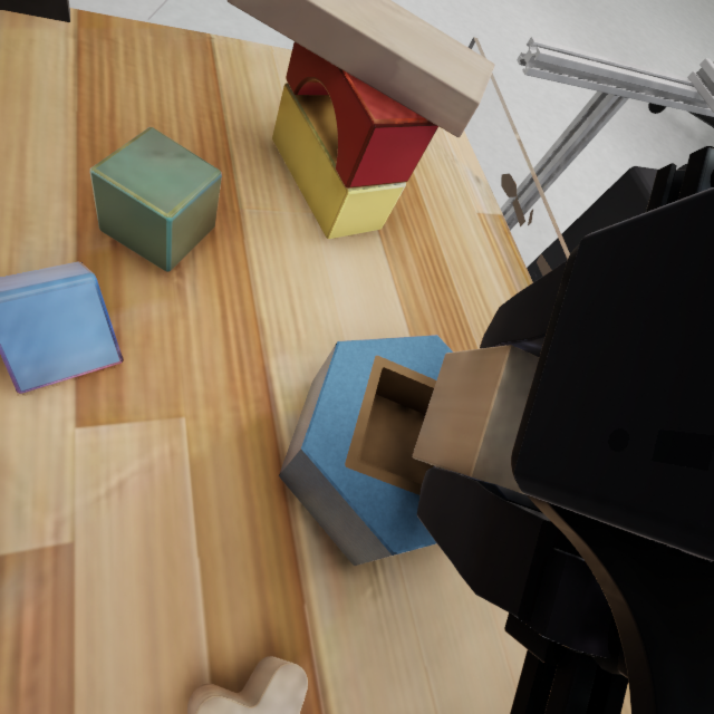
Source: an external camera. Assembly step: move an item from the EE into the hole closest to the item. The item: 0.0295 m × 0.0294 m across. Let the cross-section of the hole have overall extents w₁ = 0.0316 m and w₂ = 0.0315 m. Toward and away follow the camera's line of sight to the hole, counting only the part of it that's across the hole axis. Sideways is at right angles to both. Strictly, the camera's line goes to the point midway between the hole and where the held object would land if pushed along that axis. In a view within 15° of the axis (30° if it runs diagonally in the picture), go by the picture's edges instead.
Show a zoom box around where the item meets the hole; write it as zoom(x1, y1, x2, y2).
zoom(300, 270, 590, 560)
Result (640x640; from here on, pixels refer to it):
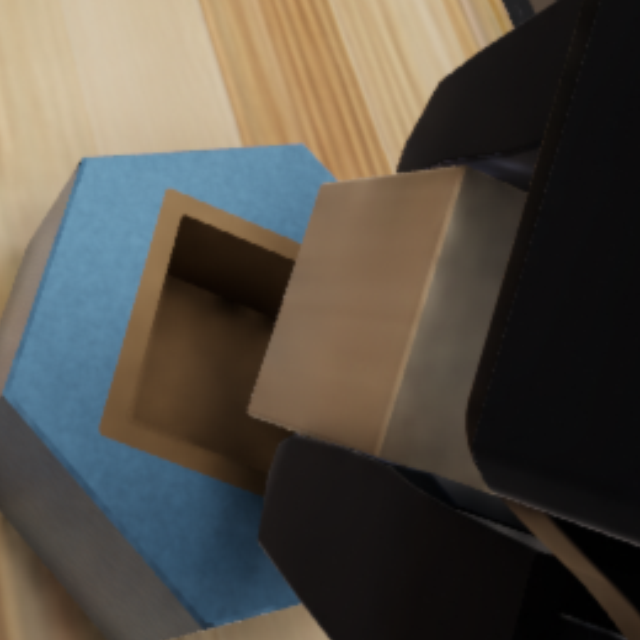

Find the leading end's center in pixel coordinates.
(384, 335)

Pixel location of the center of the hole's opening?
(261, 352)

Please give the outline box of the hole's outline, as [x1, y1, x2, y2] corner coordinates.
[126, 213, 377, 504]

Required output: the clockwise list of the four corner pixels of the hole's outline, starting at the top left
(182, 213), (377, 295), (348, 504), (126, 419)

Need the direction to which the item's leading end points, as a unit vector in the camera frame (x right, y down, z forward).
[-0.30, 0.05, 0.95]

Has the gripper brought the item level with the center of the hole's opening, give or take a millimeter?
no

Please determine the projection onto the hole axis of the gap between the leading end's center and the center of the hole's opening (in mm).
16.8

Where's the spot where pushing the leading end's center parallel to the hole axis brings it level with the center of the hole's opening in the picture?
(318, 377)

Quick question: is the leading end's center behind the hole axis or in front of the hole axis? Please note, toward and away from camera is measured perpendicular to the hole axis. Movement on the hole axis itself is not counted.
behind

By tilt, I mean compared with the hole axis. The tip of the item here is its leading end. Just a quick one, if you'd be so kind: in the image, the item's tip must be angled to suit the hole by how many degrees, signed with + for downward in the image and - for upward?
+19.0°

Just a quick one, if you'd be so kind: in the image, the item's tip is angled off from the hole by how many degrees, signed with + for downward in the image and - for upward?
-19.0°

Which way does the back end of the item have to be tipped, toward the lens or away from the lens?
Away from the lens

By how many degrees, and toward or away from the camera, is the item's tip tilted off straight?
14.7 degrees, away from the camera.

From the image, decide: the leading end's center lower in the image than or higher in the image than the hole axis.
lower

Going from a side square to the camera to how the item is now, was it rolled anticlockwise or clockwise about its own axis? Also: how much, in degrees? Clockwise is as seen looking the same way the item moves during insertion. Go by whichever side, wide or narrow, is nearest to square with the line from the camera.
11.9 deg clockwise

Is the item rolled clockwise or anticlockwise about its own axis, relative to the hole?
anticlockwise

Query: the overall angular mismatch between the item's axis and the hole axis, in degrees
23.9
